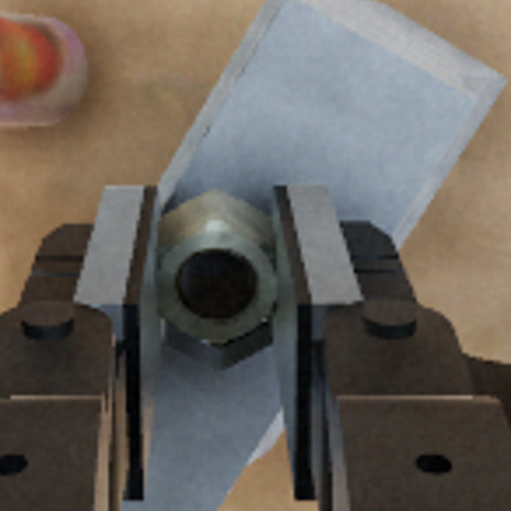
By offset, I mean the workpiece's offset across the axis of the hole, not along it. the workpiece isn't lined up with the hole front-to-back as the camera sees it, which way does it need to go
back, away from the camera

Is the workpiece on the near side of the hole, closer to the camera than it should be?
Yes

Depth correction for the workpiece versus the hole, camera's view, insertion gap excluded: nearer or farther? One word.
farther
